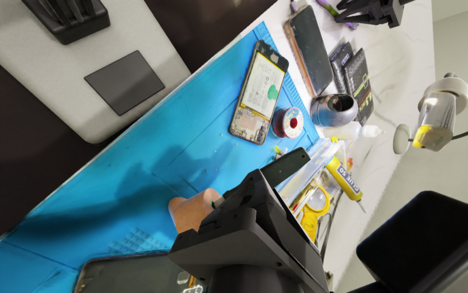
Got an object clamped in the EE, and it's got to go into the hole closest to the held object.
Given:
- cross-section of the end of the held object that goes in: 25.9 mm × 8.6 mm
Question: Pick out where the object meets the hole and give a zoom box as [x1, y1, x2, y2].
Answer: [180, 150, 300, 270]
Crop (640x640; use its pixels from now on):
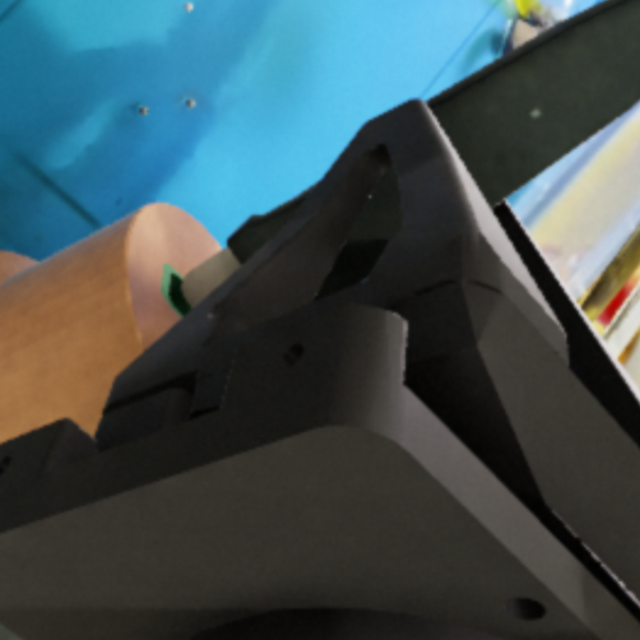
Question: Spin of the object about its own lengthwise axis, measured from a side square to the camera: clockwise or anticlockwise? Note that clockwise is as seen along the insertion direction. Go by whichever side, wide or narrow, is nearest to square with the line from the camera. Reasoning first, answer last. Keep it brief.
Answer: Across its leading end, its midline runs from (176, 287) to (226, 354)
Square to the camera, that would run from (180, 283) to (222, 359)
So it's rolled about 17° anticlockwise
Answer: anticlockwise
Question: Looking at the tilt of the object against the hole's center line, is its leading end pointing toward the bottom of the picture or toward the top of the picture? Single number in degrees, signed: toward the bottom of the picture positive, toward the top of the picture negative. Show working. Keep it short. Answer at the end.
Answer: Leading end at (201, 321)
50 mm back along its center line: (385, 201)
If it were straight, that would be at (398, 224)
The difference has a component of 25.7 px toward the top of the picture
At about 4.94 px/mm, that's 25.7 / 4.94 = 5.2 mm
Its rear end leans asin(5.2 / 50) = 6° that way, so its leading end points toward the bottom of the picture
Answer: 6
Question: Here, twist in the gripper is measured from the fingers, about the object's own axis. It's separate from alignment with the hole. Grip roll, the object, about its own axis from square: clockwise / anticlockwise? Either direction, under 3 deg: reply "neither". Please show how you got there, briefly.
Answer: Across its leading end, its midline runs from (176, 287) to (226, 354)
Square in the fingers, that would run from (174, 294) to (227, 346)
So it's rolled about 16° clockwise
Answer: clockwise
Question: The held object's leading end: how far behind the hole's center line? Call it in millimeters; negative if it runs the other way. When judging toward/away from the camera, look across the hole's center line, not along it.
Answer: -7.7
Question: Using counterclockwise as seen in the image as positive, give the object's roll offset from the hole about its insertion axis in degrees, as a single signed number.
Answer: -22
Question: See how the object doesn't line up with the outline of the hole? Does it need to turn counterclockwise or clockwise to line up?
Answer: counterclockwise
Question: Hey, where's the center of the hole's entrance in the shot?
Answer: (203, 319)
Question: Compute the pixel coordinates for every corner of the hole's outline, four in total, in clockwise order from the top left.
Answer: (171, 268), (236, 335), (235, 369), (168, 300)
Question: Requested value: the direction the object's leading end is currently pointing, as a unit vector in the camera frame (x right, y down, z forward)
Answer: [-0.80, 0.57, 0.19]
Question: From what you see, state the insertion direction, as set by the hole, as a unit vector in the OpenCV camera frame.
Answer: [-0.85, 0.49, 0.21]
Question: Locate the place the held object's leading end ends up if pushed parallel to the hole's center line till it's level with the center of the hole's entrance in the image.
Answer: (189, 326)
